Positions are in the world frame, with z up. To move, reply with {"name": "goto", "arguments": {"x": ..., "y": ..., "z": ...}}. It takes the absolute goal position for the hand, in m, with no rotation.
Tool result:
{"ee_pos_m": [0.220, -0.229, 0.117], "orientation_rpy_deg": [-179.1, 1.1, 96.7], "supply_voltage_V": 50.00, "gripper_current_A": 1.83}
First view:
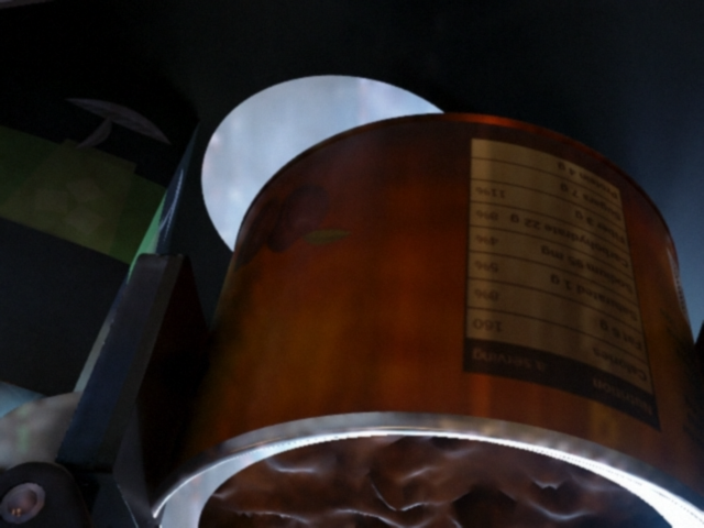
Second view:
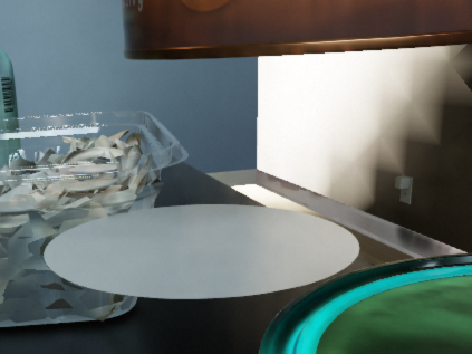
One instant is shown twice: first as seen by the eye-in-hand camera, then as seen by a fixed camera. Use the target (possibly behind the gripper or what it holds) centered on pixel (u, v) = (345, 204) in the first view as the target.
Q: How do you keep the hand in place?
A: {"name": "goto", "arguments": {"x": 0.220, "y": -0.229, "z": 0.117}}
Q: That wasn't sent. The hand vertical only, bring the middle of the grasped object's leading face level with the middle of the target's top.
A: {"name": "goto", "arguments": {"x": 0.220, "y": -0.229, "z": 0.076}}
